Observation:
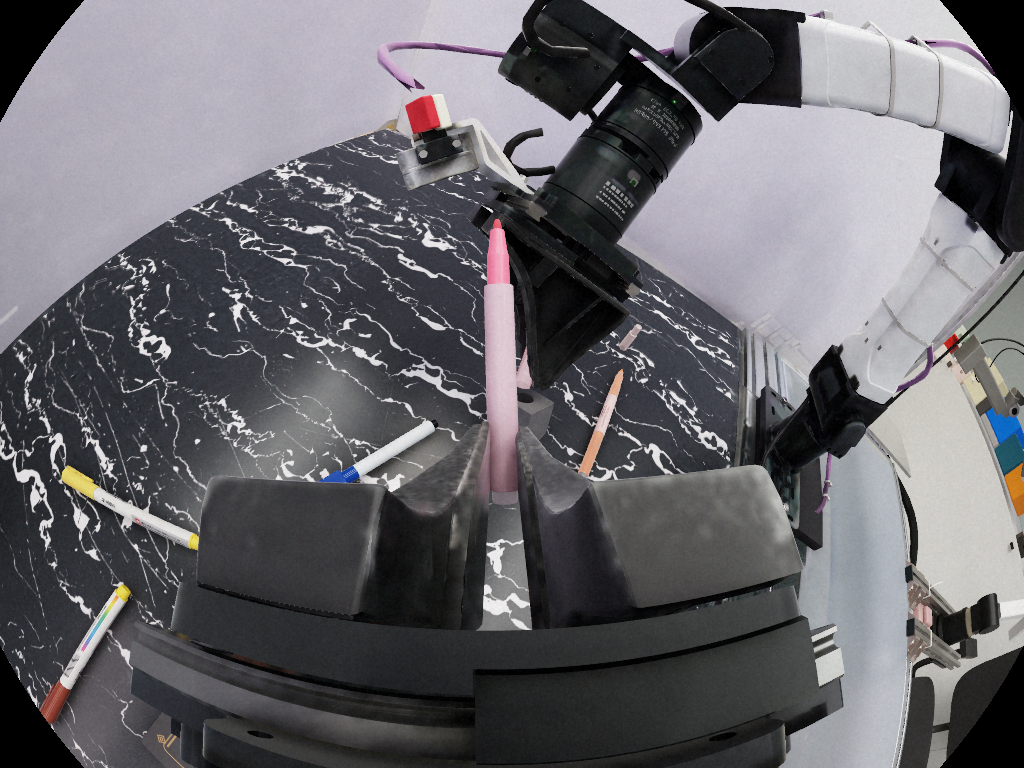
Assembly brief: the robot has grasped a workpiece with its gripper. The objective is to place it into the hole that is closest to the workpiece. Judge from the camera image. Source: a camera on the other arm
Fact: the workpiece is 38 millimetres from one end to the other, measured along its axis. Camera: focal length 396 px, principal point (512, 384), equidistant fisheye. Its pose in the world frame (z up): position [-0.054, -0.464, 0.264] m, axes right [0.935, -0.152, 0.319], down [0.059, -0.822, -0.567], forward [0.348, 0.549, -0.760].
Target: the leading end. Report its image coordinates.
(521, 384)
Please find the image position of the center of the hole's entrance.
(524, 397)
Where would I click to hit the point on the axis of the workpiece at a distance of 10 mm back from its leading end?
(526, 372)
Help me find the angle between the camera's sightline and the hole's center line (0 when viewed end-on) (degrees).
60°
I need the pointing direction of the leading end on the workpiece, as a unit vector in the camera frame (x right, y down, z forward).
[-0.30, 0.85, 0.43]
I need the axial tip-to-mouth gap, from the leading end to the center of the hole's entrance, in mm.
7.1 mm
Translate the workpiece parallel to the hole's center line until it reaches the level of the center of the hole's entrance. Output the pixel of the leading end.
(519, 393)
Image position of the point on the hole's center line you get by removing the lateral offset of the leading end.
(526, 389)
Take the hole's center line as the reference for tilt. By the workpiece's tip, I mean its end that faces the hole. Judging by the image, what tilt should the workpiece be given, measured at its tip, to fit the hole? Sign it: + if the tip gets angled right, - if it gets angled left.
6°
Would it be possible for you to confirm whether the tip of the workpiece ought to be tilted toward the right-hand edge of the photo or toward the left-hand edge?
It ought to be tilted toward the right-hand edge.
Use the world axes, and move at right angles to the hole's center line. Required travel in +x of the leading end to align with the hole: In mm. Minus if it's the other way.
1.5
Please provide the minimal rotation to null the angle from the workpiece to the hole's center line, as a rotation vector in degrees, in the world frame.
[1, -7, 3]
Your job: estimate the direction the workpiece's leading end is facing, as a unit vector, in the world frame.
[-0.08, -0.42, -0.90]
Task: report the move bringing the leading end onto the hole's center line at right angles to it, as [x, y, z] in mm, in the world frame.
[1.5, -5.3, 2.5]
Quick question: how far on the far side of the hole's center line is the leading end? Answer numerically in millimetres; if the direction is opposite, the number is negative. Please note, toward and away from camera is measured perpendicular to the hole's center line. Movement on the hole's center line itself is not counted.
4.8
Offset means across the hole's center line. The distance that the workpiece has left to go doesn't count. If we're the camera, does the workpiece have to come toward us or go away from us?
toward us
